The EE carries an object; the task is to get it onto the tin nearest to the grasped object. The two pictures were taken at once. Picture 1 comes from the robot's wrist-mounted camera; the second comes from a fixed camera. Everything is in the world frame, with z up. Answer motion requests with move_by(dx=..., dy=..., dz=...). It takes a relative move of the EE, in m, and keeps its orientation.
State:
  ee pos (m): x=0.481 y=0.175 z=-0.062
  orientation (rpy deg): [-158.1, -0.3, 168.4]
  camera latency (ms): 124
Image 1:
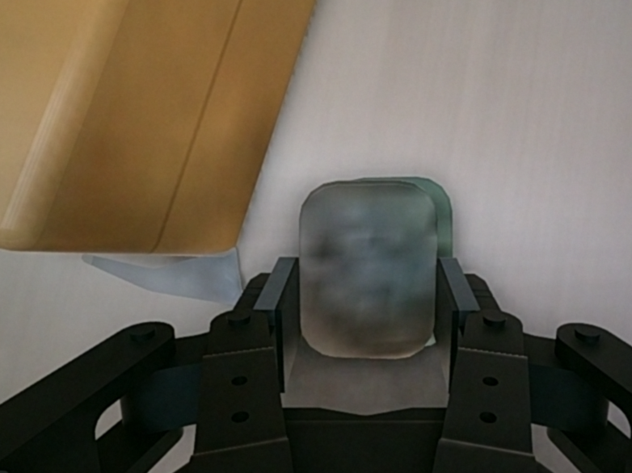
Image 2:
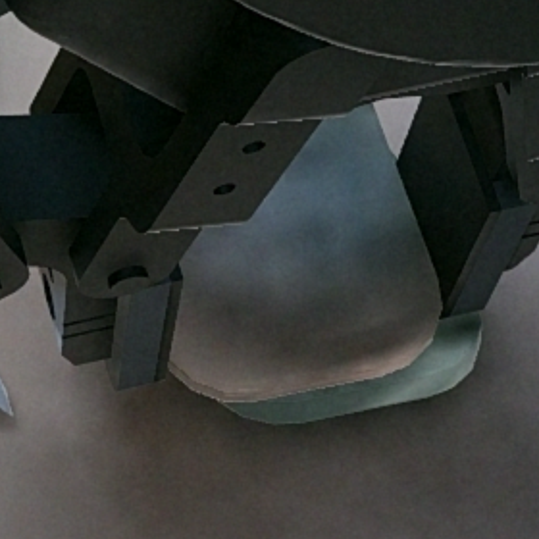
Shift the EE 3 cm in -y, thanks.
move_by(dx=0.000, dy=-0.030, dz=0.000)
